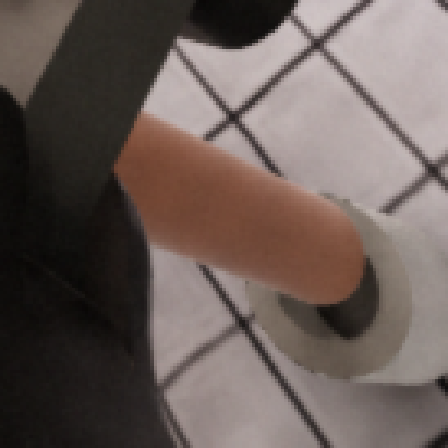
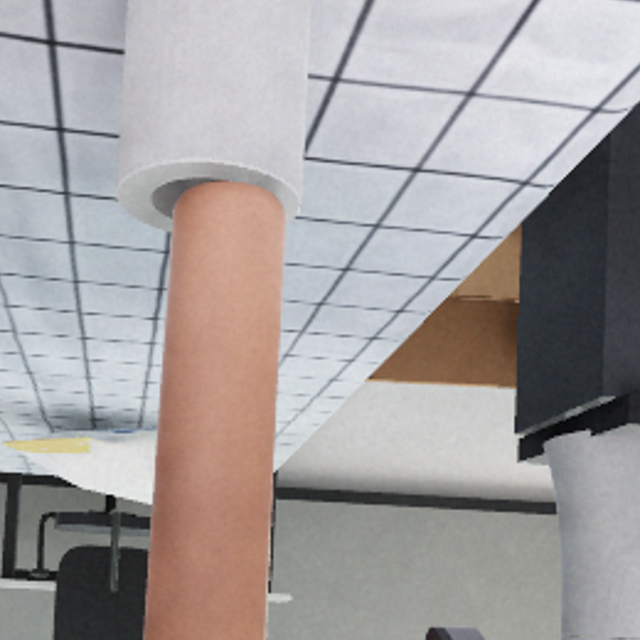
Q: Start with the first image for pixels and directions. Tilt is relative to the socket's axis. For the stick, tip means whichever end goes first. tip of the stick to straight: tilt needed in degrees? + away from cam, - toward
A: +5°
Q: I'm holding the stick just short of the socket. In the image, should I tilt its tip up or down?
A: Up
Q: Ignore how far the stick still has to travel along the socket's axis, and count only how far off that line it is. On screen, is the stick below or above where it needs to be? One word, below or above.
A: above
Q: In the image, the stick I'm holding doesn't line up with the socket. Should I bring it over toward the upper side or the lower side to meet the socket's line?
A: lower
